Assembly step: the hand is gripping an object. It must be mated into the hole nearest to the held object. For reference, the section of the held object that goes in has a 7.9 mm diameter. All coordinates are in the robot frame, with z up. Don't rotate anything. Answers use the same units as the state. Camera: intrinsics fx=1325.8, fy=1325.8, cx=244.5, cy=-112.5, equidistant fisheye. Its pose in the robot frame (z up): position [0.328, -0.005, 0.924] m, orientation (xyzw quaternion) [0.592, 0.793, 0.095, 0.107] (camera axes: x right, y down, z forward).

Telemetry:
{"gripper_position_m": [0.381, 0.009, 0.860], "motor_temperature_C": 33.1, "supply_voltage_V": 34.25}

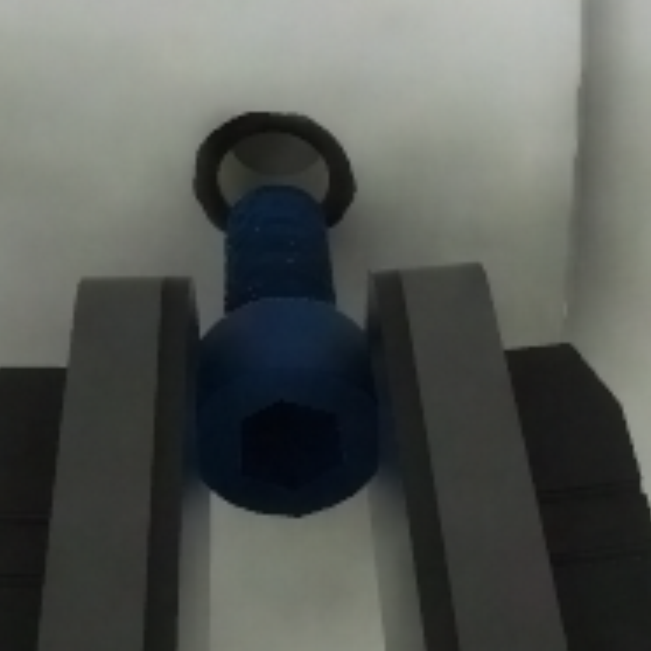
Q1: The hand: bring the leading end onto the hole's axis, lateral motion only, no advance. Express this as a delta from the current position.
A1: [-0.003, -0.001, 0.000]
